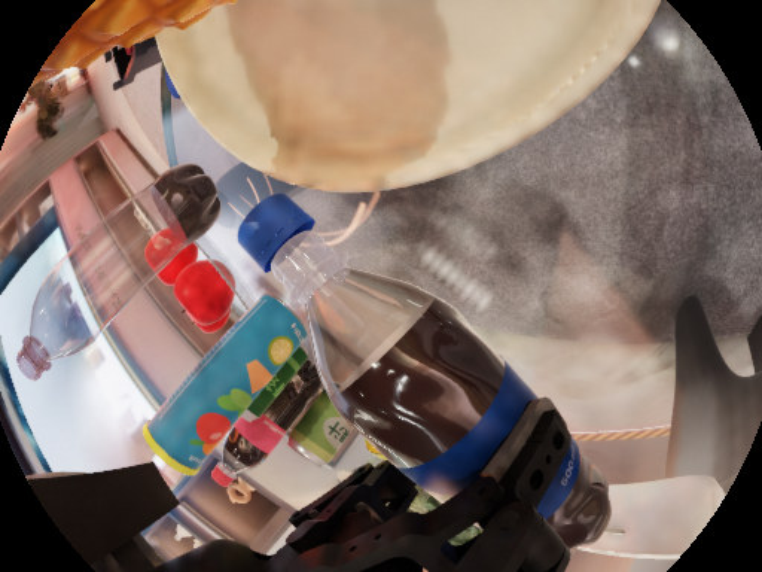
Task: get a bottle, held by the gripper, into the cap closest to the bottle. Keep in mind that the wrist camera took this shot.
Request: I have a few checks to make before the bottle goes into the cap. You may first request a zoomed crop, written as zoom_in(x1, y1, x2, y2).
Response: zoom_in(200, 150, 440, 390)
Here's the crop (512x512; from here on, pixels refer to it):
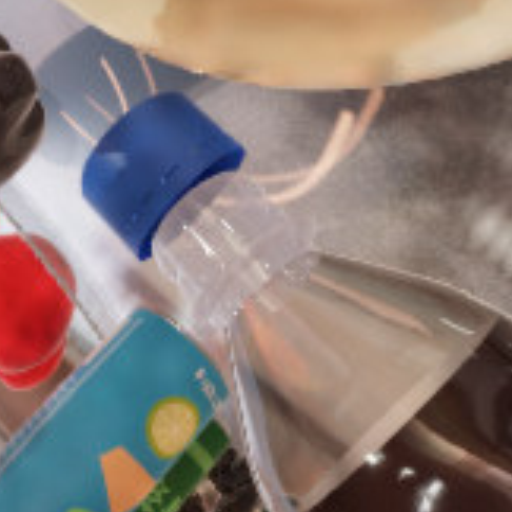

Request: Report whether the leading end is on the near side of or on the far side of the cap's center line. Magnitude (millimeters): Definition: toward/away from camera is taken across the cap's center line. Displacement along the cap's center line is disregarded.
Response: Unclear from this view: probably between 2.0 mm to the near side and 10.0 mm to the far side. I'd look again from closer, or from another side.

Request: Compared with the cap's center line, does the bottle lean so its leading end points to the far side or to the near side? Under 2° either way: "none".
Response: far side

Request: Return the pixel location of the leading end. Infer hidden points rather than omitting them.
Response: (199, 216)

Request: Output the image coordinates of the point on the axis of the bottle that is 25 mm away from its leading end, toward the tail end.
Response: (279, 304)

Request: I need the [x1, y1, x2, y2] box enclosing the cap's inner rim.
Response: [126, 136, 229, 244]

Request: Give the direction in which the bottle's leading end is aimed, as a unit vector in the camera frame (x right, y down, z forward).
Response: [-0.70, -0.71, 0.10]

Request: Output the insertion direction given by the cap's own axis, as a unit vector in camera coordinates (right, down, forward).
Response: [-0.71, -0.69, -0.14]

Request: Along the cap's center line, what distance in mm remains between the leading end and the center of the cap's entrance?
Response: 6.5 mm

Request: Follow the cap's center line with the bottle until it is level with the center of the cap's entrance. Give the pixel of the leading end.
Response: (178, 195)

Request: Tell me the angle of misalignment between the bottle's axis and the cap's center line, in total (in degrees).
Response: 14
